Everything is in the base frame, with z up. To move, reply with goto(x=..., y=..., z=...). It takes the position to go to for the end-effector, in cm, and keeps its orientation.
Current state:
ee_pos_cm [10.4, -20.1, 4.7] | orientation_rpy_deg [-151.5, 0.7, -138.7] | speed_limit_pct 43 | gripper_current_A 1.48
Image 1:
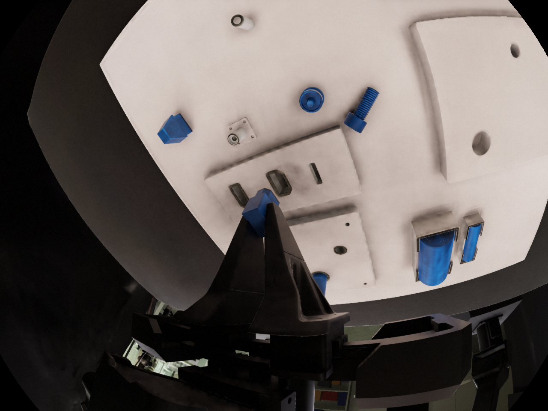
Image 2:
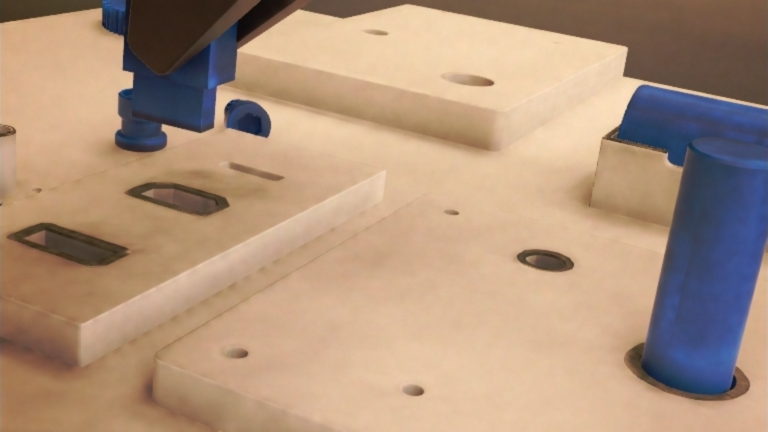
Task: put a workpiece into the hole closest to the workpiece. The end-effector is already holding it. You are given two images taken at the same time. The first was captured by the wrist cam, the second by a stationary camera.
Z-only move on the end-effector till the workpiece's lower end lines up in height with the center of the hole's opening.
goto(x=10.4, y=-20.1, z=2.8)
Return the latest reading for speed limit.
43%
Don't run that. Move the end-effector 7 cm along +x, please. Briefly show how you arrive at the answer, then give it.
Now at [10.4, -20.1, 4.7]
Move by [7.0, 0.0, 0.0]
x: 10.4 + 7.0 = 17.4
y: -20.1 + 0.0 = -20.1
z: 4.7 + 0.0 = 4.7
Answer: goto(x=17.4, y=-20.1, z=4.7)
